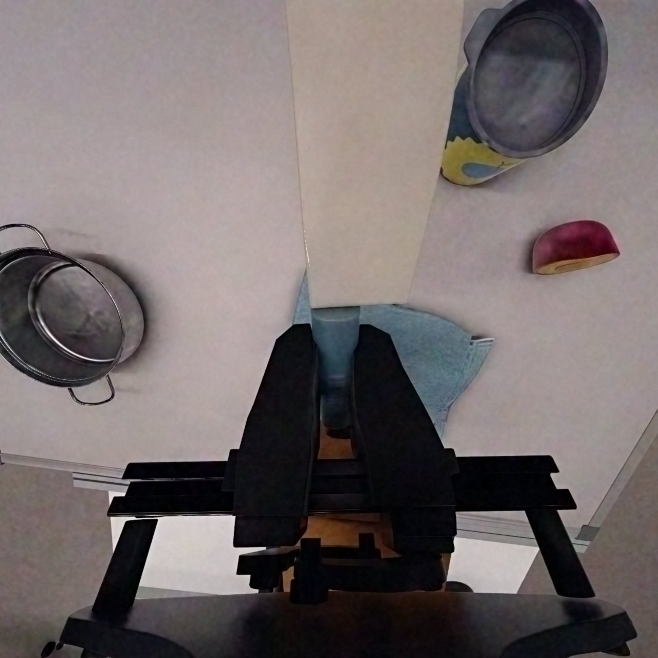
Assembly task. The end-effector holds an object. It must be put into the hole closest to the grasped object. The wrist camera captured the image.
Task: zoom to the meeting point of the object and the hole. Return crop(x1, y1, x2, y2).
crop(270, 280, 470, 480)
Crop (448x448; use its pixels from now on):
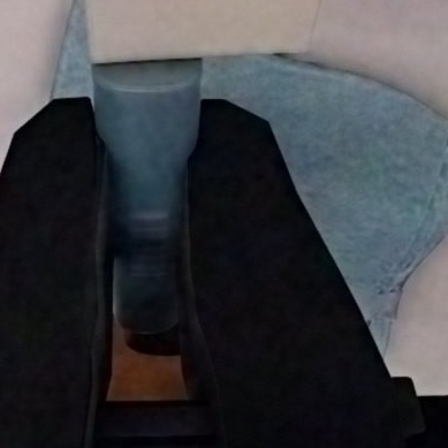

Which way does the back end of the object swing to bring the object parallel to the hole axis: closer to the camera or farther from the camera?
farther

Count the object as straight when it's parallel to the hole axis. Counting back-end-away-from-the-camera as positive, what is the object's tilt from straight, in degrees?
-26 degrees

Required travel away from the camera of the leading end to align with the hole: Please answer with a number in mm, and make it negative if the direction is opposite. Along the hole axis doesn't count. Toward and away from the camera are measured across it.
+6

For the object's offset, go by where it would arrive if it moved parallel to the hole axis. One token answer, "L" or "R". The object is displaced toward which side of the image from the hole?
L

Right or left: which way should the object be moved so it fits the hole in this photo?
right

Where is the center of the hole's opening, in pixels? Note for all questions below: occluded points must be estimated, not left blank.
(160, 329)

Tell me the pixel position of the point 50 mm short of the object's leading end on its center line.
(146, 163)

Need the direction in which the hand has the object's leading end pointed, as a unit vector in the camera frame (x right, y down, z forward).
[0.02, 0.75, 0.66]

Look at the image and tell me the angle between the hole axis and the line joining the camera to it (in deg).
53°

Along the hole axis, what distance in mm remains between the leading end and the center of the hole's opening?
4 mm

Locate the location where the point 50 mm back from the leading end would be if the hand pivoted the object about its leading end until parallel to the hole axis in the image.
(149, 93)

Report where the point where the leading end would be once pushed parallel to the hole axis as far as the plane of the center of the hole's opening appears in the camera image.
(147, 347)
